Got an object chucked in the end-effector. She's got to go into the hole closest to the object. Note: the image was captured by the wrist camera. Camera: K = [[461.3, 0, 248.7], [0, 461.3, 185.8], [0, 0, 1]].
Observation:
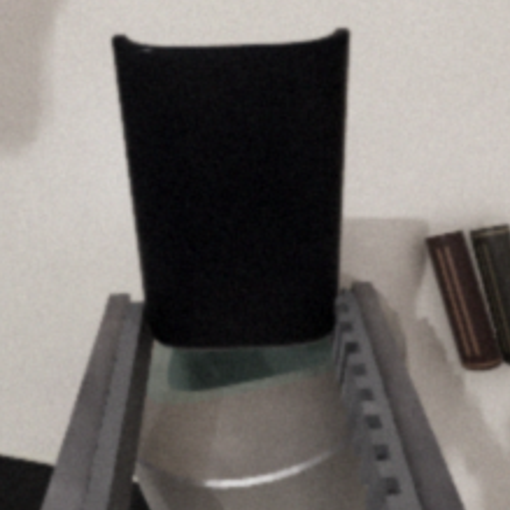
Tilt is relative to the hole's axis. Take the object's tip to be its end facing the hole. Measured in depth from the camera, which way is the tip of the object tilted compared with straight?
Away from the camera

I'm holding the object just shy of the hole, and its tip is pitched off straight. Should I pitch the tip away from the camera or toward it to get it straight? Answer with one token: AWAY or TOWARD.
TOWARD

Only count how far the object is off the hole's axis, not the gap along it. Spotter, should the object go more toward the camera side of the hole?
No

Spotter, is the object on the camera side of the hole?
Yes

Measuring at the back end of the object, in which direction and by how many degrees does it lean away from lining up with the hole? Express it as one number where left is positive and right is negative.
-12°

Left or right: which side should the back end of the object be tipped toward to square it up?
Left

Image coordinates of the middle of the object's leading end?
(243, 328)

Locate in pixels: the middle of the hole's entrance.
(252, 343)

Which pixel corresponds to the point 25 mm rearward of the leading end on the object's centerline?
(238, 212)

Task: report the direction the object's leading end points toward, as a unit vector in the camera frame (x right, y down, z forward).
[0.03, 0.94, 0.34]

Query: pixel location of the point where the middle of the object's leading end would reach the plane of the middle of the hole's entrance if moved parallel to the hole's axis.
(256, 370)
